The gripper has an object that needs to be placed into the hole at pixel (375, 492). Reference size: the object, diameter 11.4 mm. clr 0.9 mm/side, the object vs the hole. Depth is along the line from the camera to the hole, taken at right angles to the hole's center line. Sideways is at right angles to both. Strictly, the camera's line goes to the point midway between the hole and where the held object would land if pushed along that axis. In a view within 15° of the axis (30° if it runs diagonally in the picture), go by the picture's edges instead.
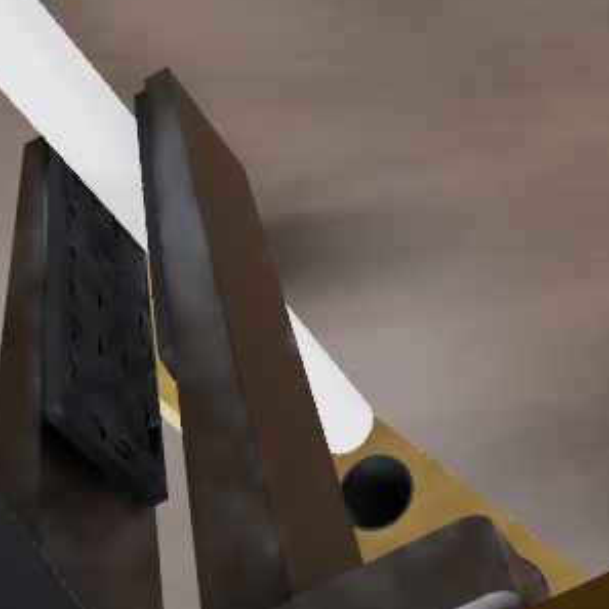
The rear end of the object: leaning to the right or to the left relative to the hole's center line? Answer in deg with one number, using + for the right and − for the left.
-4
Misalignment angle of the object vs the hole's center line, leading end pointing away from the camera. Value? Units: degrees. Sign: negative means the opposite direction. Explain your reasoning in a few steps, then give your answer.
Leading end at (346, 427)
50 mm back along its center line: (209, 266)
If it were straight, that would be at (241, 273)
The difference has a component of 26.6 px further from the camera
At about 4.63 px/mm, that's 26.6 / 4.63 = 5.7 mm
Its rear end leans asin(5.7 / 50) = 7° that way, so its leading end points nearer to the camera
So: -7
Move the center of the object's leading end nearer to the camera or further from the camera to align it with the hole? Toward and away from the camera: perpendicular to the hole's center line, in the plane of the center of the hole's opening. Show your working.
Leading end at (346, 427), hole at (375, 492)
Gap along the axis ≈ 5.9 mm
Pushed straight in, it lands at (356, 442)
Its miss has a component of 51.0 px further from the camera
Scale that way ≈ 4.75 px/mm
Offset = 51.0 / 4.75 = 10.7 mm
So: nearer
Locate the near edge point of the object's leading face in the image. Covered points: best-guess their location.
(360, 447)
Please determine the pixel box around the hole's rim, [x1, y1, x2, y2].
[340, 457, 410, 527]
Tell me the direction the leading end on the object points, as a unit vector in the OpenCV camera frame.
[0.43, 0.67, 0.60]
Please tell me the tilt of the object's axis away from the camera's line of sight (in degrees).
41 deg
